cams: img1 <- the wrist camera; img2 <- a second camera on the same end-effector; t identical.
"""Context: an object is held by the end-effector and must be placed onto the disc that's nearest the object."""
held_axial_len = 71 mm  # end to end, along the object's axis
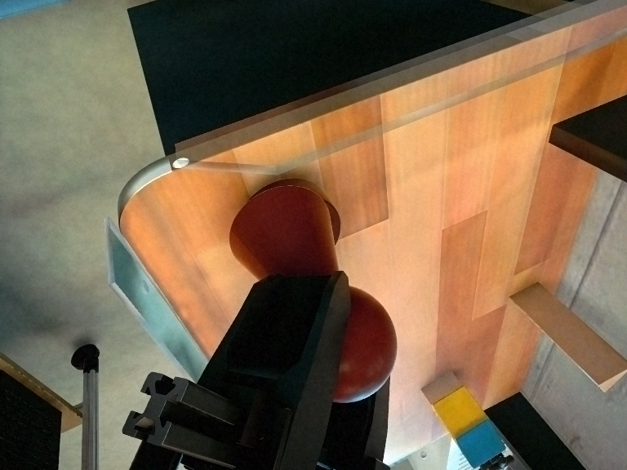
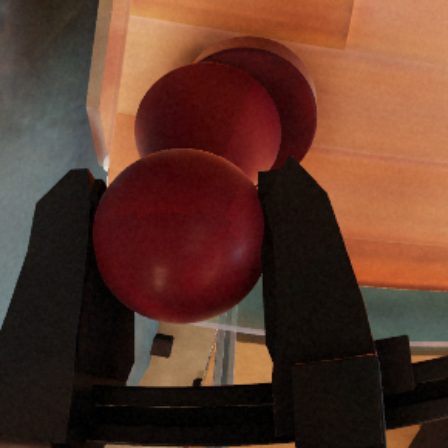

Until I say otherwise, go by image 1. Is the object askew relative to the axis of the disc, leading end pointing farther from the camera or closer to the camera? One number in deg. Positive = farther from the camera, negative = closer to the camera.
1

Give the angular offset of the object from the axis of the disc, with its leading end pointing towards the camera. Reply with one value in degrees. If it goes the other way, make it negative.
-1

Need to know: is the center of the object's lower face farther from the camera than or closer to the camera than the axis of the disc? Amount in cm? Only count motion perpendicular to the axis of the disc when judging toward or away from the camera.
closer, 0.93 cm

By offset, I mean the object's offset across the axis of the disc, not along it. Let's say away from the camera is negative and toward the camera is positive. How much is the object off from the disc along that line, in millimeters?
+9.3 mm

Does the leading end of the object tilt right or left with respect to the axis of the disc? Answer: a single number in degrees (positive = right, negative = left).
0

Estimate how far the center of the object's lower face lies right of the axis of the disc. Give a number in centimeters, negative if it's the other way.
-0.30

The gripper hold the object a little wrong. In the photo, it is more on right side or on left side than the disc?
Left side
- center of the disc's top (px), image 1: [295, 240]
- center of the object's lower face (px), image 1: [280, 229]
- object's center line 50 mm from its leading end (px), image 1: [334, 329]
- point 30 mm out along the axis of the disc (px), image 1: [325, 293]
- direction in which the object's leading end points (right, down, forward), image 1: [-0.37, -0.59, 0.72]
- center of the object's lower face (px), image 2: [207, 132]
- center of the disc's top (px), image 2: [242, 122]
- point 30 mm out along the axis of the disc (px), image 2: [242, 166]
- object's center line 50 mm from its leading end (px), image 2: [185, 223]
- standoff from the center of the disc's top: 0.05 cm
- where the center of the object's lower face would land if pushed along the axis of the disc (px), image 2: [207, 131]
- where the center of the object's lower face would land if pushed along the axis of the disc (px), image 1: [279, 228]

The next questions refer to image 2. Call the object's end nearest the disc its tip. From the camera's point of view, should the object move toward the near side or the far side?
Toward the near side.

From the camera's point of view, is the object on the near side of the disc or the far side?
The far side.
